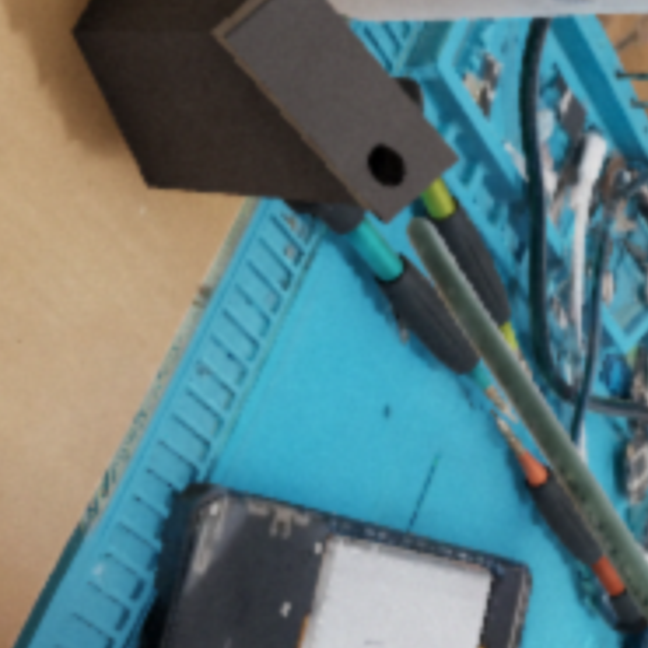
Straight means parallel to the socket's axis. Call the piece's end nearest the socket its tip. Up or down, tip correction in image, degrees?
Down 14°
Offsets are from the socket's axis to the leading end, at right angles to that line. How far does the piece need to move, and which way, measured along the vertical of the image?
6 mm toward the top
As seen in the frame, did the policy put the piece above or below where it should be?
Below
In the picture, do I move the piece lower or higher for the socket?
Move it higher in the picture.
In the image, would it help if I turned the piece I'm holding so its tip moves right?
Yes
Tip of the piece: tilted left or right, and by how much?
Left by 2°
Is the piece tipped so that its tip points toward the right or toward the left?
Its tip points toward the left.
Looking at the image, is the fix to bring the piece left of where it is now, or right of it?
The fix is to bring it right.
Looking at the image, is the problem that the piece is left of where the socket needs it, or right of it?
It's left of it.
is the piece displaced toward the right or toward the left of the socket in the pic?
toward the left
